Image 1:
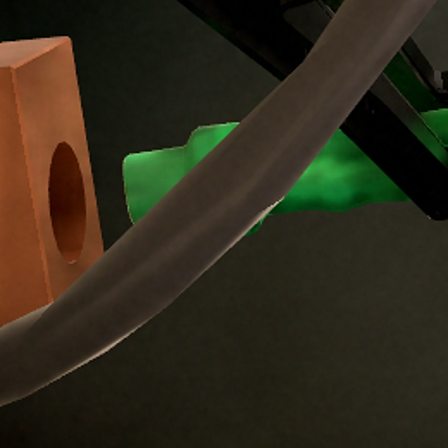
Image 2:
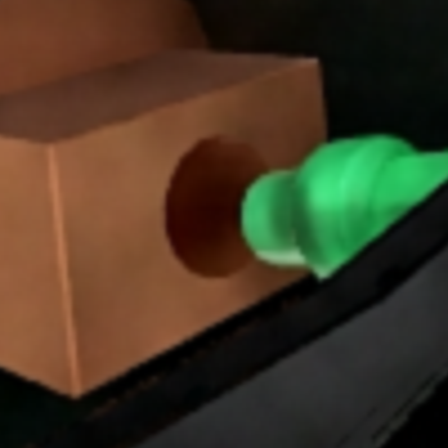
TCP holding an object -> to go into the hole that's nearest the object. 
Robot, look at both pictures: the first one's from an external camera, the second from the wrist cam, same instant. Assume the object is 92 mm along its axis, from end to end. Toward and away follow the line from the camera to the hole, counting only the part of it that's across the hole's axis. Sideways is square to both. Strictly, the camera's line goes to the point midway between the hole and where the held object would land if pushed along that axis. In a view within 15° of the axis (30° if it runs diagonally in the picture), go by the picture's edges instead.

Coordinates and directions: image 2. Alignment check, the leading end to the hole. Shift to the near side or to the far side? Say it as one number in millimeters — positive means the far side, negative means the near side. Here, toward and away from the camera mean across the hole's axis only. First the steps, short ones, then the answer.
Image 2: leading end at (274, 218), hole at (221, 205)
Image 1: leading end at (128, 191), hole at (67, 202)
Let g be the gap along the axis, d the offset away from image 2's camera, and s the offset downward in image 2
s ≈ 0.3 mm
In image 2 it looks 7.0 mm out along the axis: 0.7 g + 0.71 d = 7.0
In image 1 it looks 10.2 mm out along the axis: 0.95 g - 0.07 d - 0.31 s = 10.2
Solving: g = 10.8 mm, d = -0.8 mm
Answer: 0.8

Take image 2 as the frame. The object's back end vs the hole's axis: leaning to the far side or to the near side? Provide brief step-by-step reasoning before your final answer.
Leading end at (274, 218)
10 mm back along its center line: (330, 216)
If it were straight, that would be at (333, 230)
The difference has a component of 4.1 px to the near side
At about 5.27 px/mm, that's 4.1 / 5.27 = 0.8 mm
Its back end leans asin(0.8 / 10) = 5° that way, so its leading end points to the far side
Answer: Near side

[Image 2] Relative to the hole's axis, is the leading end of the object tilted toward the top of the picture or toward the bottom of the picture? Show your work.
Leading end at (274, 218)
10 mm back along its center line: (330, 216)
If it were straight, that would be at (333, 230)
The difference has a component of 13.3 px toward the top of the picture
At about 8.59 px/mm, that's 13.3 / 8.59 = 1.5 mm
Its back end leans asin(1.5 / 10) = 9° that way, so its leading end points toward the bottom of the picture
Answer: Down
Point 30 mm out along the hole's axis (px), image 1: (240, 187)
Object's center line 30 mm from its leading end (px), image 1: (306, 169)
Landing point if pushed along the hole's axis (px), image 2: (216, 206)
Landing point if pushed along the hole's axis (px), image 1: (67, 197)

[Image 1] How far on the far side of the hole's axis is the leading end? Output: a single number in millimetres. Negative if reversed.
-0.1
